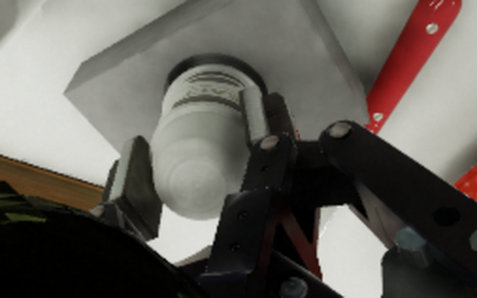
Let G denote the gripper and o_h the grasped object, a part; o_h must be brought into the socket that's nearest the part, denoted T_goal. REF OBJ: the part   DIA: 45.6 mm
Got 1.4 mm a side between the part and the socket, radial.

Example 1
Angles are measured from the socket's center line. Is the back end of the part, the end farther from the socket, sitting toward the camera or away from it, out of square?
Toward the camera
